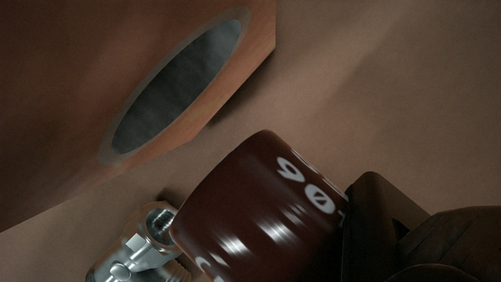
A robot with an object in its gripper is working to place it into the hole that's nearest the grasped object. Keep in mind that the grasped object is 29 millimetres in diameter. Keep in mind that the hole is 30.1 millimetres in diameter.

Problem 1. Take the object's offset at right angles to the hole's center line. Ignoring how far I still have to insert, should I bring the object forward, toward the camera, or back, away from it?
I should bring it forward.
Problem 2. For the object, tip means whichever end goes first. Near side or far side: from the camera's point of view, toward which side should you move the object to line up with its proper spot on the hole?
Near side
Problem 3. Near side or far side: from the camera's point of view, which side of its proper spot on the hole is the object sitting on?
Far side
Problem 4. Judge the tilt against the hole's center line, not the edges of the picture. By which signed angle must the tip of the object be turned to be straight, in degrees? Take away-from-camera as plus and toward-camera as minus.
-12.7°
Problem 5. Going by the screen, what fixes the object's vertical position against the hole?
Bring it higher
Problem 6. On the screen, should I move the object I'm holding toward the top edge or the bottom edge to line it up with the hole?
top
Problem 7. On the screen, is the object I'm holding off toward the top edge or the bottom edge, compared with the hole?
bottom
